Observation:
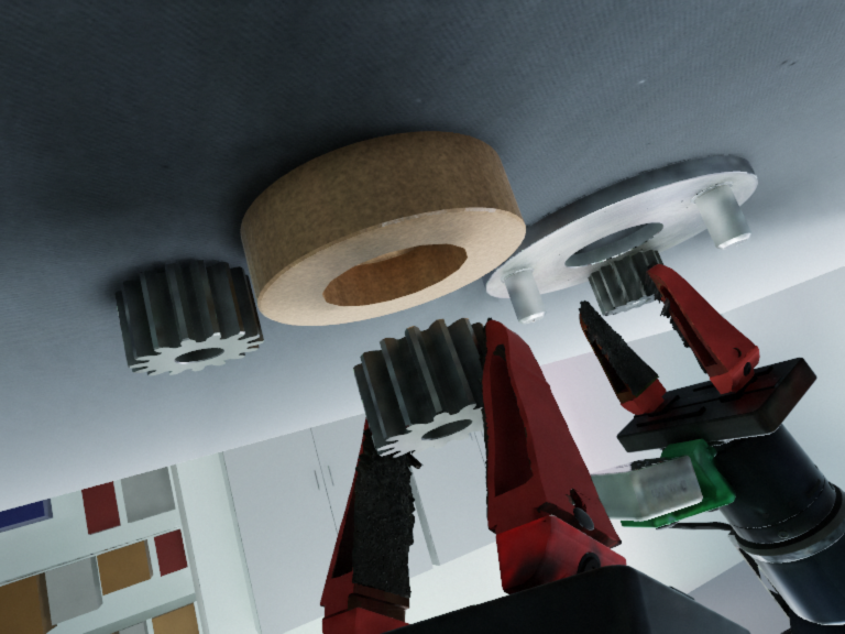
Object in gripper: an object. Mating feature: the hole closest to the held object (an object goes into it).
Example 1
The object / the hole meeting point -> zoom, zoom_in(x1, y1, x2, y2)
zoom_in(170, 100, 510, 440)
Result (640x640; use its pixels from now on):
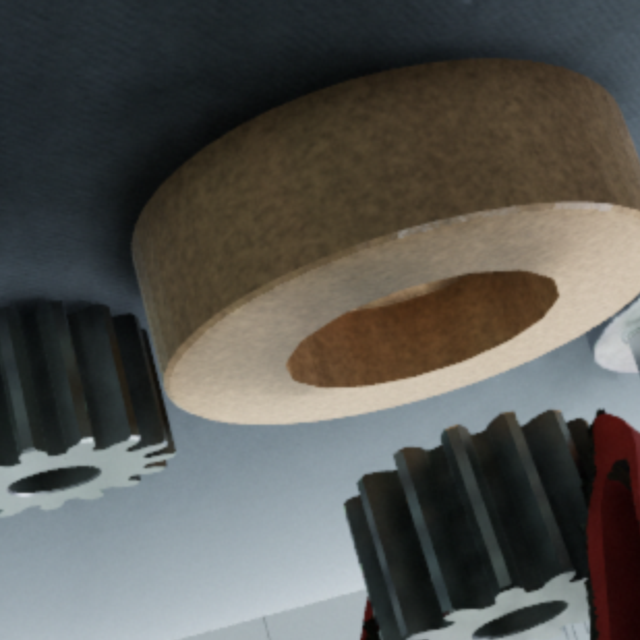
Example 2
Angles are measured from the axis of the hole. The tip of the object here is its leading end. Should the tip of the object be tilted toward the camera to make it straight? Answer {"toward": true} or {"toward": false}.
{"toward": true}
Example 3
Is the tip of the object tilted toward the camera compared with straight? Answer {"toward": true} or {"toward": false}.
{"toward": false}
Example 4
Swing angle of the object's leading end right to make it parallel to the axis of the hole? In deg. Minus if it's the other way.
2
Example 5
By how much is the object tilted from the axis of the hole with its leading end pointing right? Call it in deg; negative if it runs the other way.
-2
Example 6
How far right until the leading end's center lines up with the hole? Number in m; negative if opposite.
-0.0002
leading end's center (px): (469, 474)
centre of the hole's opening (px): (424, 334)
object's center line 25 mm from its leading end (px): (519, 619)
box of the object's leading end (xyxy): [343, 408, 591, 531]
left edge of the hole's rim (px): (289, 376)
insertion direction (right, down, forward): [-0.29, -0.93, 0.22]
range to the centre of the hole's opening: 17.3 cm
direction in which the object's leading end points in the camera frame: [-0.31, -0.86, 0.41]
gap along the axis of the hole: 0.0250 m
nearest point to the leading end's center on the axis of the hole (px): (468, 474)
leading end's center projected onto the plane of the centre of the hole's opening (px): (426, 334)
